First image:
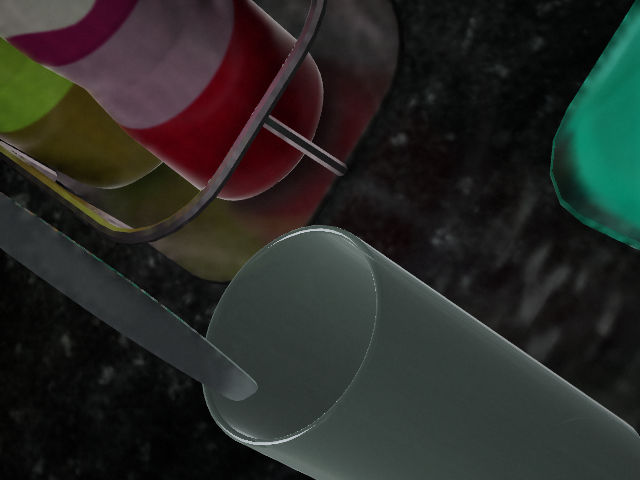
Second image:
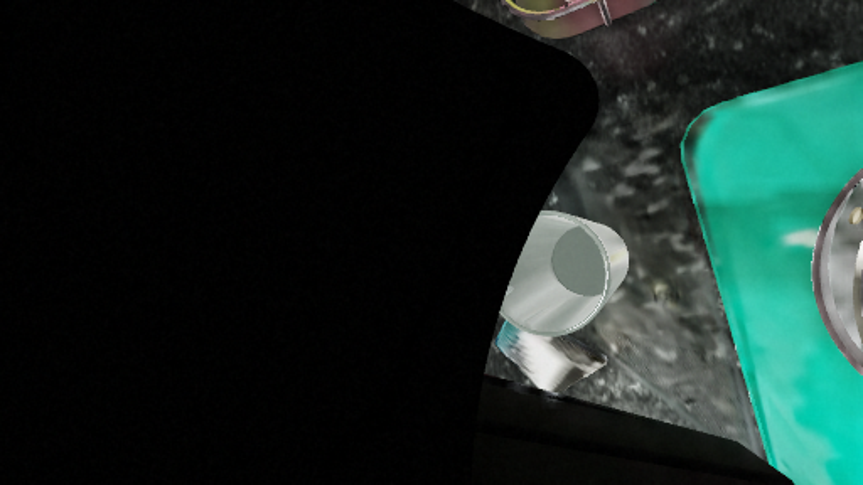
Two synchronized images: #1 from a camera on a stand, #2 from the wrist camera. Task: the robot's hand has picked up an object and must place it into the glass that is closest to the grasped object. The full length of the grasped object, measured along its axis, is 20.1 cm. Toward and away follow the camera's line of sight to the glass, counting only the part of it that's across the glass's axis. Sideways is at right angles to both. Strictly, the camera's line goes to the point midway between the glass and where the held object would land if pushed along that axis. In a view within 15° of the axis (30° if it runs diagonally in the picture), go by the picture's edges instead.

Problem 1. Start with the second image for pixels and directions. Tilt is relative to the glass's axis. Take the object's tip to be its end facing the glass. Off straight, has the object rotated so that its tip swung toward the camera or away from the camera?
Away from the camera

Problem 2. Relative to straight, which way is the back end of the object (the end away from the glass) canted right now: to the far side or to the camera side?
Camera side

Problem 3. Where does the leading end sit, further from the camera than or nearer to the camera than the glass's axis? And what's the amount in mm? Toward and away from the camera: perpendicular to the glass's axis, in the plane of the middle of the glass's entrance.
20.4 mm further

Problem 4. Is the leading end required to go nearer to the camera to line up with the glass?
yes

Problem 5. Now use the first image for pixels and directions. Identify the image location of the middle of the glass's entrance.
(288,333)

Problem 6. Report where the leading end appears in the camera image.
(249,394)

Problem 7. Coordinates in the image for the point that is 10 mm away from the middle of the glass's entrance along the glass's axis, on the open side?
(266,320)

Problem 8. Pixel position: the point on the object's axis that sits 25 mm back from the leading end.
(191,356)

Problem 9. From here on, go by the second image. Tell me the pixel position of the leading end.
(507,285)

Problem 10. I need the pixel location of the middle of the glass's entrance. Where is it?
(543,273)

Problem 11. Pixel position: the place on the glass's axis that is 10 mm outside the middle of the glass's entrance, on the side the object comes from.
(538,275)

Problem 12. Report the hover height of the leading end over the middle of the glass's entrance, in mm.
2.9

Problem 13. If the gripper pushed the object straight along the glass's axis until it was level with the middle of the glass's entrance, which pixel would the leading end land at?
(508,285)

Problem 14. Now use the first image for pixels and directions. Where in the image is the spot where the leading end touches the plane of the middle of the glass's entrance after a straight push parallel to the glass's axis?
(256,398)

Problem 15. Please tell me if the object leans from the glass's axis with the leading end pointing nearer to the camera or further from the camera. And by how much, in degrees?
3° nearer

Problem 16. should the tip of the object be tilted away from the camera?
yes
